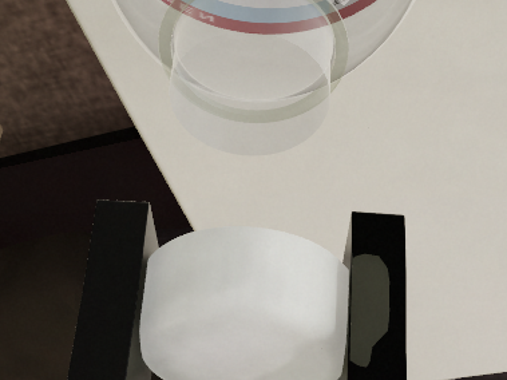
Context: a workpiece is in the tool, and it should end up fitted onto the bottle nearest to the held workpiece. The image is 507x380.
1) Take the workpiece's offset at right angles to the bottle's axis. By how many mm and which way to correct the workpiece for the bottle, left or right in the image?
2 mm left
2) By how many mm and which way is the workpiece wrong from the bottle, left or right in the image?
2 mm right
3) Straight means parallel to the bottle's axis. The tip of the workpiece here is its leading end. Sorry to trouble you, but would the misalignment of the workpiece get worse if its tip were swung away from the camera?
No
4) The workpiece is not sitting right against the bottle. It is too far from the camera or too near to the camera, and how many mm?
Too far from the camera, by 14 mm.
